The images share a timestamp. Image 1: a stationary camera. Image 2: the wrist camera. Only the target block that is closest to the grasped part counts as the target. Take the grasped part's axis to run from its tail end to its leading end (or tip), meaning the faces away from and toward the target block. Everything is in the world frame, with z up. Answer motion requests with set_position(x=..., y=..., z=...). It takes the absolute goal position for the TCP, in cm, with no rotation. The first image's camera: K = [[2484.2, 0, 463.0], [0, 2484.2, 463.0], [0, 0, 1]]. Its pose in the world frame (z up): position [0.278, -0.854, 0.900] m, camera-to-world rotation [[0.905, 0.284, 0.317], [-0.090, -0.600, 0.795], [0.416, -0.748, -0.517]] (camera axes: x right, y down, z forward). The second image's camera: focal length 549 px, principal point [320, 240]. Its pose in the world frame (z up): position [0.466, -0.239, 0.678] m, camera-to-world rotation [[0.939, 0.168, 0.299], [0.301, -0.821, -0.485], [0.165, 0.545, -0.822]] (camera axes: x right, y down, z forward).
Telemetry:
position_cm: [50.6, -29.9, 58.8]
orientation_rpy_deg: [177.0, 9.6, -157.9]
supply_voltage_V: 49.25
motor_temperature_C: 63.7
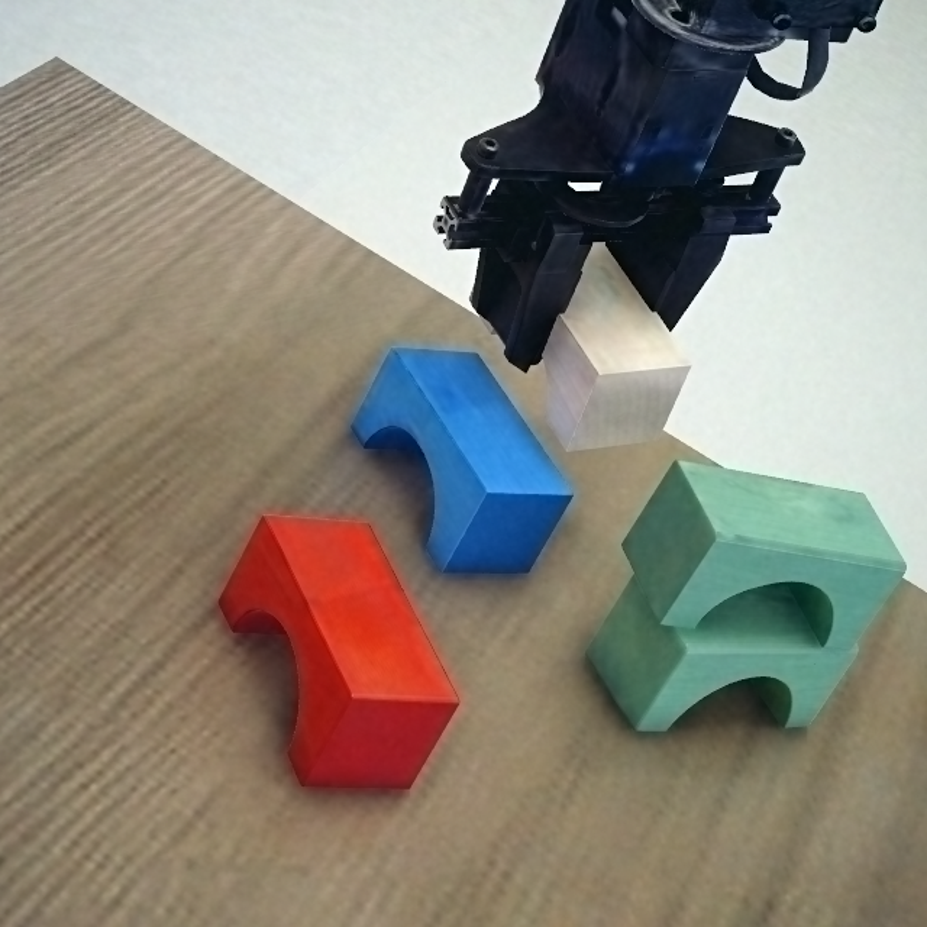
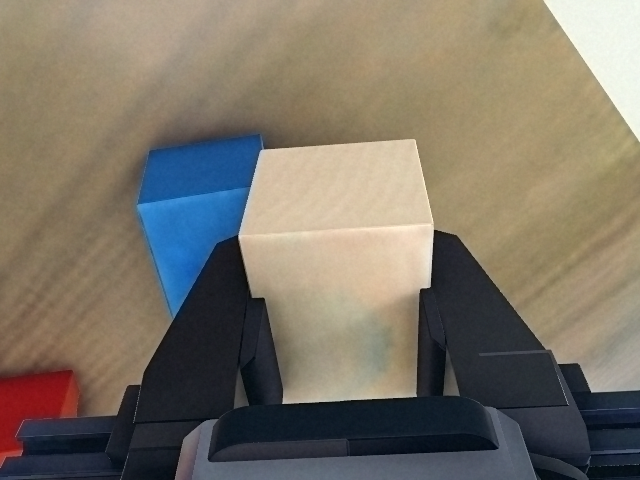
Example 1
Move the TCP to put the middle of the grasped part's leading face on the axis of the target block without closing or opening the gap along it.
set_position(x=48.4, y=-32.0, z=58.8)
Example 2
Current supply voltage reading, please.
49.25 V
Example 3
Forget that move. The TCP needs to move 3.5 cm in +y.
set_position(x=50.6, y=-26.4, z=58.8)
